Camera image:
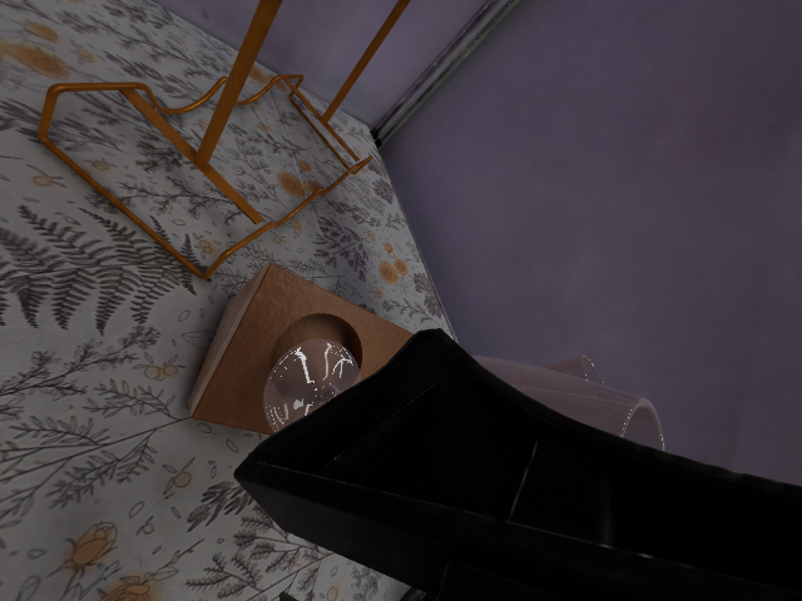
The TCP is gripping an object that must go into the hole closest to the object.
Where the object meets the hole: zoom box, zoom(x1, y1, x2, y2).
zoom(180, 270, 390, 480)
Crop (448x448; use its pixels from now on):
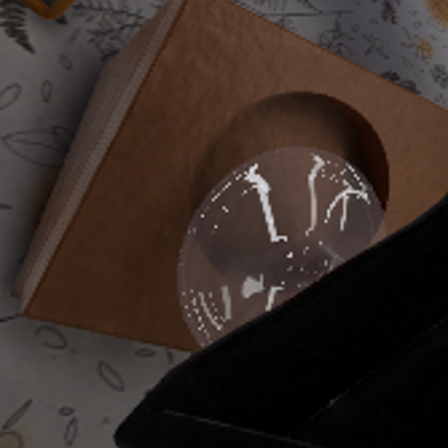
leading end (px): (291, 257)
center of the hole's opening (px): (297, 192)
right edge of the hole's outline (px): (389, 180)
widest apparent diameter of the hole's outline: 212 px
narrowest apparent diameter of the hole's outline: 188 px
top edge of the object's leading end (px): (286, 147)
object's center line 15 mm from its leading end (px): (313, 265)
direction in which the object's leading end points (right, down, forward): [-0.65, 0.04, 0.76]
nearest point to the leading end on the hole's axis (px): (323, 208)
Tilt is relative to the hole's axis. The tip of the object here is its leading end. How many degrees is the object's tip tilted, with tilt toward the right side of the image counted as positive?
-8°
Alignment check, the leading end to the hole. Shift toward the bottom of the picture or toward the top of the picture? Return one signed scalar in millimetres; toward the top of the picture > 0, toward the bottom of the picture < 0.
14
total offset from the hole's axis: 18 mm
